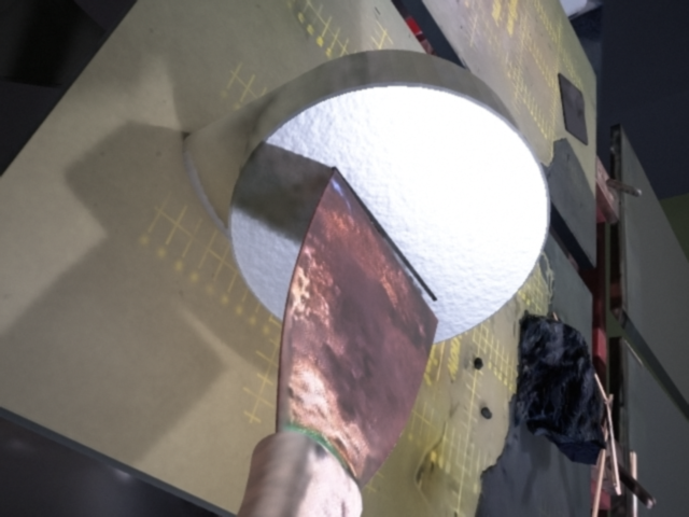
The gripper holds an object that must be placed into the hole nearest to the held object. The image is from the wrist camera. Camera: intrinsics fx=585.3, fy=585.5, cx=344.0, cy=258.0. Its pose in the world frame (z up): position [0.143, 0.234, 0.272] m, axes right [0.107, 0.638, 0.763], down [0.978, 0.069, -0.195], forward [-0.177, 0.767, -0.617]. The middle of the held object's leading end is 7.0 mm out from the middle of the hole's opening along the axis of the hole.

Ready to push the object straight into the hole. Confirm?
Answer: Not yet. Swing the object's tail end 14.6 deg right and 3.7 deg farther from the camera, pivoting on its leading end. Then push it straight in.

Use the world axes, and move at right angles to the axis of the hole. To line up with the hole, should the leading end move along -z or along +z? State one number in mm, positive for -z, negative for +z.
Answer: -0.2

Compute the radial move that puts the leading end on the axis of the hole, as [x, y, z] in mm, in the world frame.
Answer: [0.0, 0.1, 0.2]

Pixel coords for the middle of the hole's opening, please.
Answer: (388, 239)

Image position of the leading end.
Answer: (389, 249)

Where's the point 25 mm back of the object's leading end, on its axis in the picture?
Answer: (376, 285)

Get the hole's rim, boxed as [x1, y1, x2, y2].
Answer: [331, 167, 437, 300]

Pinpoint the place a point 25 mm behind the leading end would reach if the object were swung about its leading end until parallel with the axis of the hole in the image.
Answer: (394, 288)

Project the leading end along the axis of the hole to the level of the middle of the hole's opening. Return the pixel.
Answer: (388, 239)

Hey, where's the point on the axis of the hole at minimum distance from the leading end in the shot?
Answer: (389, 249)
